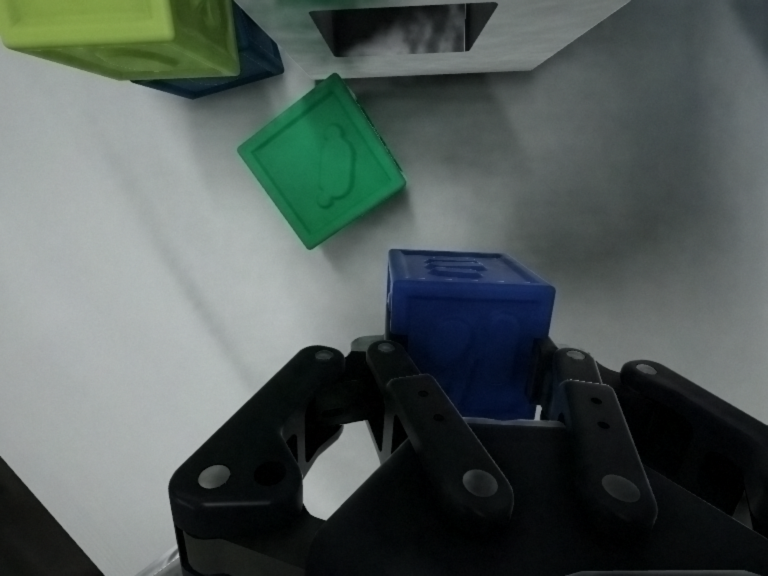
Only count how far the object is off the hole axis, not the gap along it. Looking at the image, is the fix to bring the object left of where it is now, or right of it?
The fix is to bring it left.

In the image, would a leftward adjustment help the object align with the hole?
Yes

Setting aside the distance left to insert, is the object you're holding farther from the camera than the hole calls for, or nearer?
Nearer

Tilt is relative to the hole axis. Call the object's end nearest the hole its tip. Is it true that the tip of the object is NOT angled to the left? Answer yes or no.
yes

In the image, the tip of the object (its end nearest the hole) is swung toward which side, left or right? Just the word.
right

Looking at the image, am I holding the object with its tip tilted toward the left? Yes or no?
No
